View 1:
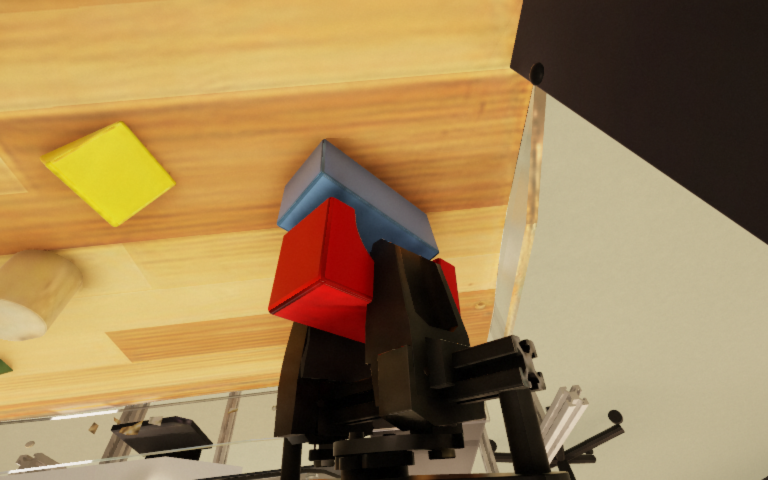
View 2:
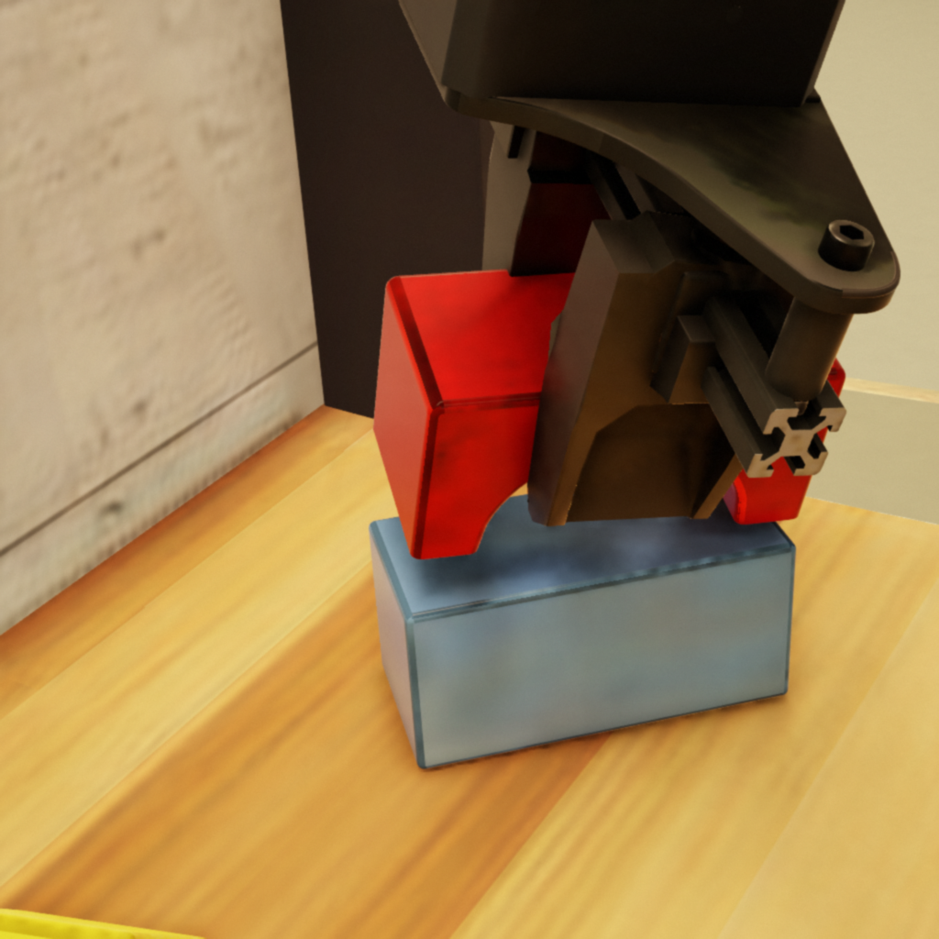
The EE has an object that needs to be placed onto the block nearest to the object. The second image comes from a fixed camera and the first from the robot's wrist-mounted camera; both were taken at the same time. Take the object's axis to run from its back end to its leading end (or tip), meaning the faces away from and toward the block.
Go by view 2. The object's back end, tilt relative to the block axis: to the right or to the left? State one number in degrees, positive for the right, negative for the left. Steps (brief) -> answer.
Leading end at [583, 472]
10 mm back along its center line: [594, 423]
If it were straight, that would be at [582, 414]
The difference has a component of 11.3 px to the right
At about 6.7 px/mm, that's 11.3 / 6.7 = 1.7 mm
Its back end leans asin(1.7 / 10) = 10° that way, so its leading end points to the left
Answer: 10
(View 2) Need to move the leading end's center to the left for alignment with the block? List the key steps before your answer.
Leading end at [583, 472], block at [577, 531]
Gap along the axis ≈ 8.4 mm
Pushed straight on, it lands at [584, 519]
Its miss has a component of 8.0 px to the right
Scale that way ≈ 6.48 px/mm
Offset = 8.0 / 6.48 = 1.2 mm
Answer: yes
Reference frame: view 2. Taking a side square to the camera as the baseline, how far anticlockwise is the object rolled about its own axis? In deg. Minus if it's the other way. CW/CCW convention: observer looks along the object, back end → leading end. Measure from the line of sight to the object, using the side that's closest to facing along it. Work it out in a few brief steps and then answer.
Across its leading end, its midline runs from [390, 490] to [766, 454]
Square to the camera, that would run from [391, 431] to [779, 513]
So it's rolled about 25° anticlockwise
Answer: 25
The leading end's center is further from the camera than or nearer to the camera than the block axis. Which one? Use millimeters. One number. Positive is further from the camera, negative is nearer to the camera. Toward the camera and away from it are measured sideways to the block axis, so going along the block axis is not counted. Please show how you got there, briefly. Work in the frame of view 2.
View 2: leading end at [583, 472], block at [577, 531]
View 1: leading end at [374, 252], block at [363, 240]
Let g be the gap along the axis, d the offset away from view 2's camera, and s the offset to the right in view 2
s ≈ 1.2 mm
In view 2 it looks 9.0 mm out along the axis: 0.85 g + 0.53 d = 9.0
In view 1 it looks 3.7 mm across the axis (right is positive): 0.87 d + 0.49 s = 3.7
Solving: g = 8.4 mm, d = 3.6 mm
Answer: 3.6
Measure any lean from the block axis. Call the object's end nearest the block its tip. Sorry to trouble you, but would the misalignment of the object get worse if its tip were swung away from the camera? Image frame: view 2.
Yes
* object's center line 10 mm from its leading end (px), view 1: [373, 275]
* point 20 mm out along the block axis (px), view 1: [366, 276]
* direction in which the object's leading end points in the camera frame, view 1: [0.01, -0.81, 0.58]
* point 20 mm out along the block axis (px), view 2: [574, 416]
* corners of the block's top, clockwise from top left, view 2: [365, 518], [727, 455], [800, 545], [404, 619]
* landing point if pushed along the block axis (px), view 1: [372, 238]
